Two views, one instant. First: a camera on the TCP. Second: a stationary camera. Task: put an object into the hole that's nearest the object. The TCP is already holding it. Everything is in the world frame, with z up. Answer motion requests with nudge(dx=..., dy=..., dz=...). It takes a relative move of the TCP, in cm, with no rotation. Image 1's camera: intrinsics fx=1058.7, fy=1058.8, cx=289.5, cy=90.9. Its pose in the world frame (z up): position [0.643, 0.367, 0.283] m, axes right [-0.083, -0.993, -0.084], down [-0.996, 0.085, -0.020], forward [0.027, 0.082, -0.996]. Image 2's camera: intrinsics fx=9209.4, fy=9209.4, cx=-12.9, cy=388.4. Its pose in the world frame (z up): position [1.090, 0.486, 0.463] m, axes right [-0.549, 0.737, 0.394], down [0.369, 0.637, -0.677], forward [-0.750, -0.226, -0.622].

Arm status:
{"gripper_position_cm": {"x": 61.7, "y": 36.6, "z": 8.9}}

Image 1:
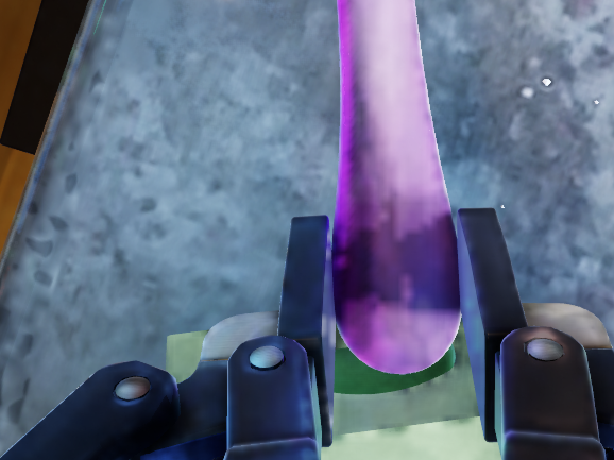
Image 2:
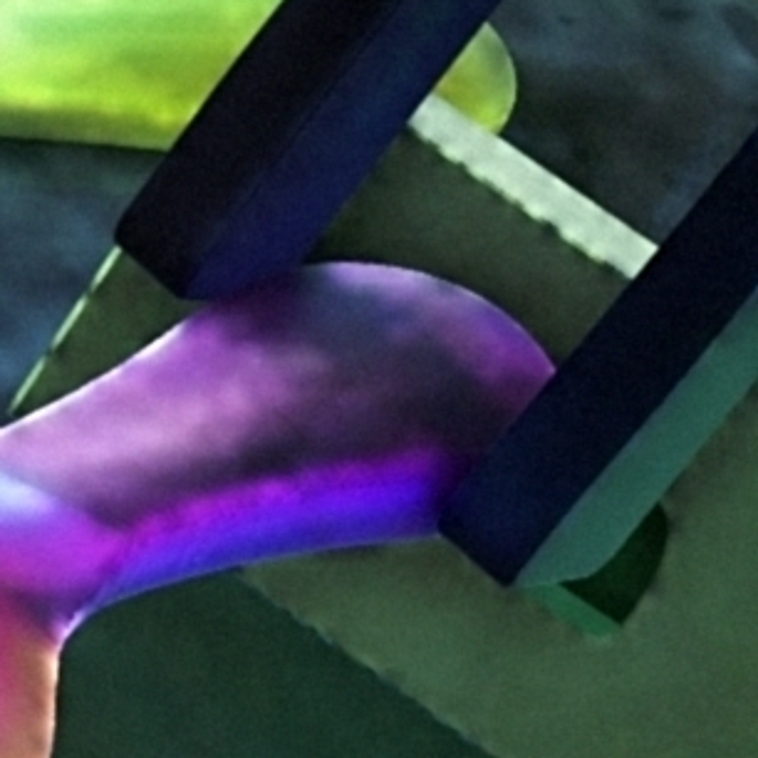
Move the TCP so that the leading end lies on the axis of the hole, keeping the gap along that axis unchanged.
nudge(dx=0.3, dy=0.5, dz=-0.4)
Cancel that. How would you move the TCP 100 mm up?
nudge(dx=0.0, dy=0.0, dz=10.0)
